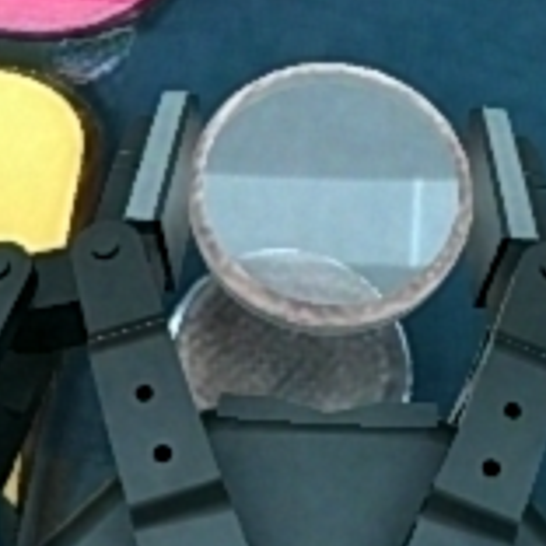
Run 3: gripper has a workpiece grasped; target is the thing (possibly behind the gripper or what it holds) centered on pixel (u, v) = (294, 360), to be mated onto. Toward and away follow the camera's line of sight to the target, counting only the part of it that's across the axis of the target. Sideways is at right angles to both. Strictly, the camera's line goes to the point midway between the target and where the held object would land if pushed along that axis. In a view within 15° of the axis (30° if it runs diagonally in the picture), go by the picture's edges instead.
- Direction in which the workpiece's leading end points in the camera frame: [0.02, 0.41, 0.91]
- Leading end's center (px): (329, 199)
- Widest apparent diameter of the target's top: 239 px
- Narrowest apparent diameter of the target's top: 224 px
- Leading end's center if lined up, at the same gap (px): (312, 334)

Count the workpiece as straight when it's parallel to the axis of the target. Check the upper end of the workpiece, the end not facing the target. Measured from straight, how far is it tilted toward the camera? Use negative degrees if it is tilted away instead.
10°

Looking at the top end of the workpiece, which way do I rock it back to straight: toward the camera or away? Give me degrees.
Away from the camera, 10°

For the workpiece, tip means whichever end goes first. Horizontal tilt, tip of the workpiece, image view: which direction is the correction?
Left

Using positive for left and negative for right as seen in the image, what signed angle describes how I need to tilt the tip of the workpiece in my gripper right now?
6°
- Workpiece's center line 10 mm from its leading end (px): (331, 180)

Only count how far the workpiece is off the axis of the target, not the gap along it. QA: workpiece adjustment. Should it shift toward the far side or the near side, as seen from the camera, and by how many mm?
Near side, 29.2 mm
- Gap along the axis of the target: 18.2 mm
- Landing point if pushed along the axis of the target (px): (311, 237)
